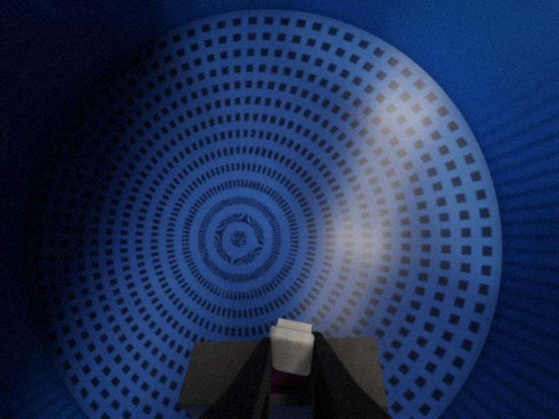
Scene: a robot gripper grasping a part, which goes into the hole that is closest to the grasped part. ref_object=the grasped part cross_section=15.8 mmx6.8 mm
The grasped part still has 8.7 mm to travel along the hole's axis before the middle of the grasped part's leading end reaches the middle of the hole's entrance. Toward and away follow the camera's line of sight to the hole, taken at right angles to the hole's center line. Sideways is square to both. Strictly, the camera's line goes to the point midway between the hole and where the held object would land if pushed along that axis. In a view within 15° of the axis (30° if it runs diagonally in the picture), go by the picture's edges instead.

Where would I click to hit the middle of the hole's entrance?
[281, 381]
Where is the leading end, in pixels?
[292, 364]
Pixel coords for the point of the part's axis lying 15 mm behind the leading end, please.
[292, 343]
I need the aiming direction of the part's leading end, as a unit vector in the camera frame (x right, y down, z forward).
[0.01, 0.78, 0.63]
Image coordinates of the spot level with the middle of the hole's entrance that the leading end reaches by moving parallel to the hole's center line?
[296, 374]
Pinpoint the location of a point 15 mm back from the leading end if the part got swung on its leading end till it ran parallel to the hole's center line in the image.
[284, 345]
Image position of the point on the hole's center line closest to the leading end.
[276, 372]
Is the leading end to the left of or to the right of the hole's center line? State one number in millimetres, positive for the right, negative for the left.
6.2
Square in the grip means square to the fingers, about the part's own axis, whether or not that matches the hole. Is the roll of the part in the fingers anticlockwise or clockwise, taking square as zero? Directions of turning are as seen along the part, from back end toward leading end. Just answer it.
Clockwise
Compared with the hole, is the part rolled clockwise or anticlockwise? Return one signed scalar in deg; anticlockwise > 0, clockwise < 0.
-8
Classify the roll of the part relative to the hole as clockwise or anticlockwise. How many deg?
Clockwise, 8°
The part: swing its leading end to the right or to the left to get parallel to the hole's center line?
Right
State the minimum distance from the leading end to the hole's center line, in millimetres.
6.2 mm
